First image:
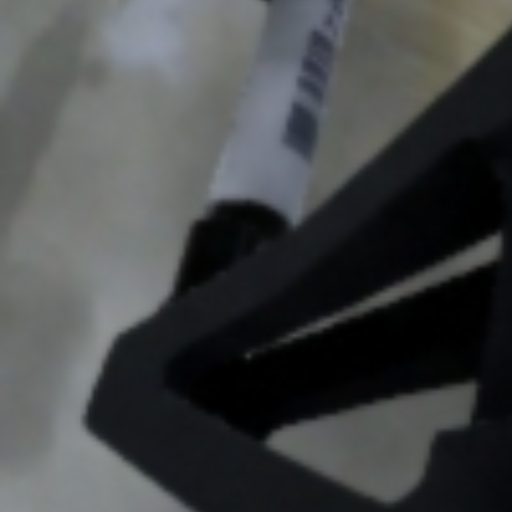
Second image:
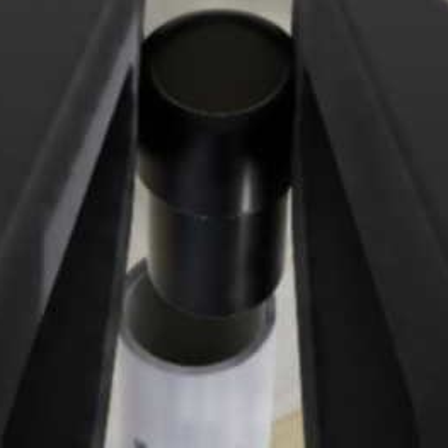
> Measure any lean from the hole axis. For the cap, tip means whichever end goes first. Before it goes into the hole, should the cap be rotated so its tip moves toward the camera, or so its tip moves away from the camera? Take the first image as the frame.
It should be rotated so its tip moves toward the camera.
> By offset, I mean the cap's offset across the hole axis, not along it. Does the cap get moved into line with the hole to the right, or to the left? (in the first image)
right
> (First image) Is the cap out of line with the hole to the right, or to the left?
left
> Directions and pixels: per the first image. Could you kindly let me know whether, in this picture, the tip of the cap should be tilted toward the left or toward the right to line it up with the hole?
The tip should be tilted toward the right.
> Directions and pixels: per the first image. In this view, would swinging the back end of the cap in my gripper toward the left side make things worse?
No
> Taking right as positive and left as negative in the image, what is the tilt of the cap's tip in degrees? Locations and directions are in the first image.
-2°
